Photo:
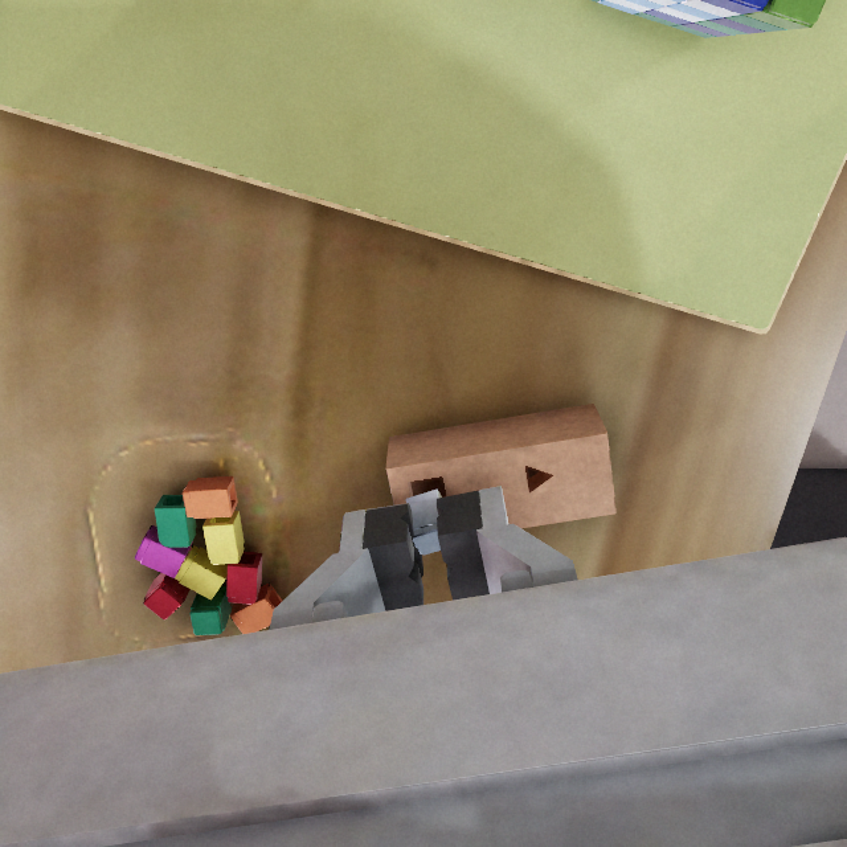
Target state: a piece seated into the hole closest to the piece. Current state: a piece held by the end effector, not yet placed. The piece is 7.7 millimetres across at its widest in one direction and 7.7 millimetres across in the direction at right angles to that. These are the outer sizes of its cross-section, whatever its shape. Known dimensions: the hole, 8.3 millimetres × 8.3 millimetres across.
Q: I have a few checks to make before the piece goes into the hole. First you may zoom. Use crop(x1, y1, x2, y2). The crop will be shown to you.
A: crop(330, 450, 470, 590)
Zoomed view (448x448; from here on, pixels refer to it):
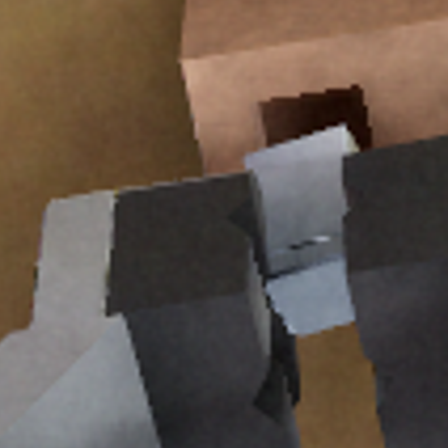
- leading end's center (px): (313, 170)
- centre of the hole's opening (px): (314, 144)
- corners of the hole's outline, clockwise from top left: (248, 103), (361, 84), (380, 186), (269, 204)
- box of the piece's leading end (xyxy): [243, 123, 382, 216]
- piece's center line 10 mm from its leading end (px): (323, 281)
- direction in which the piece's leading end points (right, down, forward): [-0.07, -0.71, 0.71]
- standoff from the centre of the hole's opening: 4 mm
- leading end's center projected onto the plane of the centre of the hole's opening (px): (313, 145)
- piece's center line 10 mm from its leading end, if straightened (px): (312, 236)

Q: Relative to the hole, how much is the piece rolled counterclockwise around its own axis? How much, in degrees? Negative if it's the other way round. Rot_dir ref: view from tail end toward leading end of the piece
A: 12

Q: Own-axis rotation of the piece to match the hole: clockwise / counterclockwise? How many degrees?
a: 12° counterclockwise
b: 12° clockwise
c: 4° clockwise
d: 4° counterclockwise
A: b

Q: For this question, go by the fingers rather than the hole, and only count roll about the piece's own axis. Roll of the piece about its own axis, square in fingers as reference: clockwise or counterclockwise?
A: counterclockwise

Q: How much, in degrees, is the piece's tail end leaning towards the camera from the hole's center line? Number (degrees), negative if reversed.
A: -23
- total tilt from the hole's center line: 24°
